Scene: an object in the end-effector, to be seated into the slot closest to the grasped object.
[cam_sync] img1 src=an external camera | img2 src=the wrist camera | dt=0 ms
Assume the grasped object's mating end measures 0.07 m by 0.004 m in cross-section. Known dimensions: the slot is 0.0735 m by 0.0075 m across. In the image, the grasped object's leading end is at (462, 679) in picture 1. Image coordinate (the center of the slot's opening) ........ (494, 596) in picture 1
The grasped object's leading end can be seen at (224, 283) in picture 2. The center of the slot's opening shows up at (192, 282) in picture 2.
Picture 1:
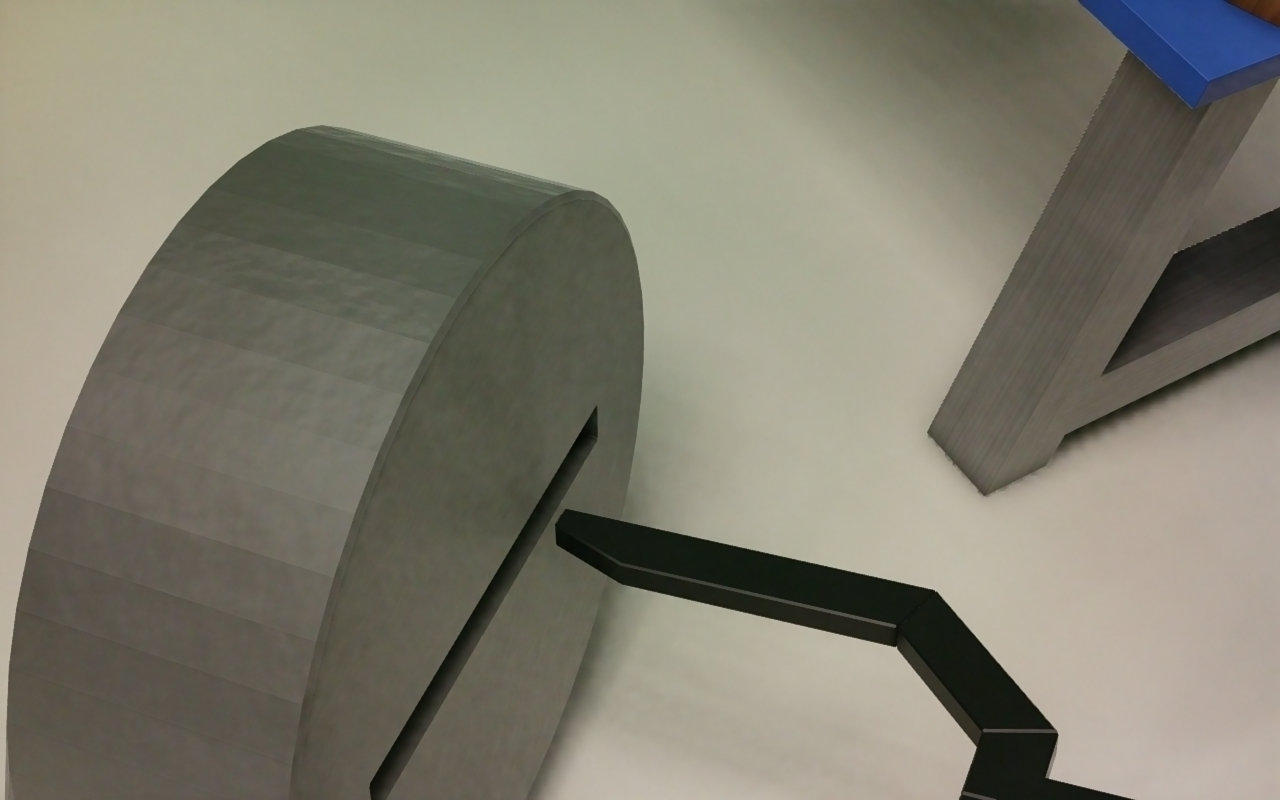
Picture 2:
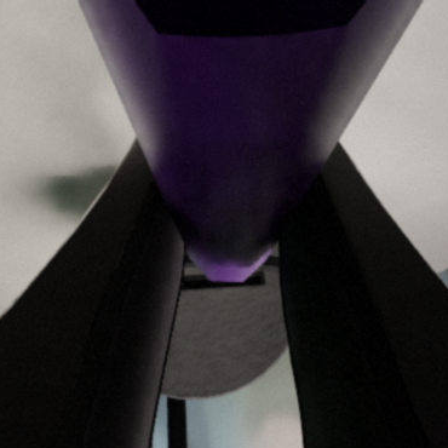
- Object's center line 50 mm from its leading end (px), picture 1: (832, 771)
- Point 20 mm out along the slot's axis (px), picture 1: (630, 638)
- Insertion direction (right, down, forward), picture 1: [-0.93, -0.26, 0.26]
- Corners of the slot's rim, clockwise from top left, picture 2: (120, 279), (264, 270), (265, 284), (120, 294)
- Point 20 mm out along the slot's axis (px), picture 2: (189, 273)
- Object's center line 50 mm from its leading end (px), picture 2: (225, 269)
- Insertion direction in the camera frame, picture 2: [0.07, 0.28, 0.96]
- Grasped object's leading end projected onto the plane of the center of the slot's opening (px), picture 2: (224, 284)
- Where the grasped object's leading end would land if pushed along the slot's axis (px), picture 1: (441, 672)

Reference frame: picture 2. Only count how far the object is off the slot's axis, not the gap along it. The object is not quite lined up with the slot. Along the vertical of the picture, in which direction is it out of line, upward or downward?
Downward

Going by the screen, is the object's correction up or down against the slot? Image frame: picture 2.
The correction is up on the screen.

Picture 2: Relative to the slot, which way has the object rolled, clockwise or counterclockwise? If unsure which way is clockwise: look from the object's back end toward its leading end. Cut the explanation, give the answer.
Clockwise

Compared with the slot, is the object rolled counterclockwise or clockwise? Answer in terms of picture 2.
Clockwise

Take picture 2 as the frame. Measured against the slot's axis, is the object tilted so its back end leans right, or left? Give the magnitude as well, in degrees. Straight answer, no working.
Left, 1°

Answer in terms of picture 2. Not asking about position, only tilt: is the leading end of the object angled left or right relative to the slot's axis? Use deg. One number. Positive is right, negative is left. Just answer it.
+1

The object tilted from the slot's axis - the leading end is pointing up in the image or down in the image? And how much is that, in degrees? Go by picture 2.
Up, 5°
